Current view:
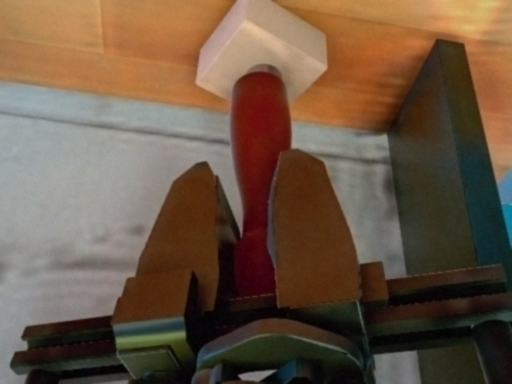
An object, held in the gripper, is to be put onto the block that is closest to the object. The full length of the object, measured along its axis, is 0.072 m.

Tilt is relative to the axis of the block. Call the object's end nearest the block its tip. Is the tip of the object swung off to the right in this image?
No.

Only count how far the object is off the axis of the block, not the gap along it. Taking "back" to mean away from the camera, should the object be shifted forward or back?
forward

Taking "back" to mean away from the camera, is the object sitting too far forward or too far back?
too far back

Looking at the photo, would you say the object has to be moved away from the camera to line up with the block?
No
